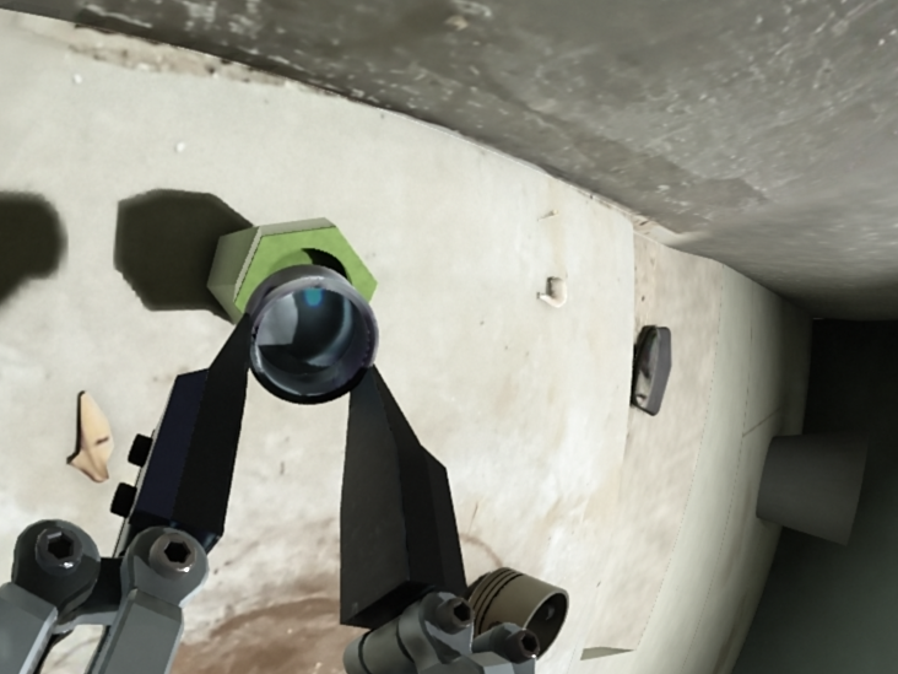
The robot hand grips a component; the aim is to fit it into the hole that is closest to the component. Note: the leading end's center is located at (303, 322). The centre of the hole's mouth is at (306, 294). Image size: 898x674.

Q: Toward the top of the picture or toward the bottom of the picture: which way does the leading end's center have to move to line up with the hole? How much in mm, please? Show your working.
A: Leading end at (303, 322), hole at (306, 294)
Gap along the axis ≈ 43.6 mm
Pushed straight in, it lands at (290, 283)
Its miss has a component of 11.4 px toward the top of the picture
Scale that way ≈ 2.99 px/mm
Offset = 11.4 / 2.99 = 3.8 mm
Answer: down, 3.8 mm

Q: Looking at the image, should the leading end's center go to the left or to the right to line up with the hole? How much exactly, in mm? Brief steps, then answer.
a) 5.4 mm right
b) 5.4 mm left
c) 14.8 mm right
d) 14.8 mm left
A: Leading end at (303, 322), hole at (306, 294)
Gap along the axis ≈ 43.6 mm
Pushed straight in, it lands at (290, 283)
Its miss has a component of 16.6 px to the left
Scale that way ≈ 3.07 px/mm
Offset = 16.6 / 3.07 = 5.4 mm
Answer: a
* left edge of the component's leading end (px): (241, 324)
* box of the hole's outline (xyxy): [259, 248, 352, 338]
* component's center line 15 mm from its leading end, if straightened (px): (309, 343)
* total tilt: 2°
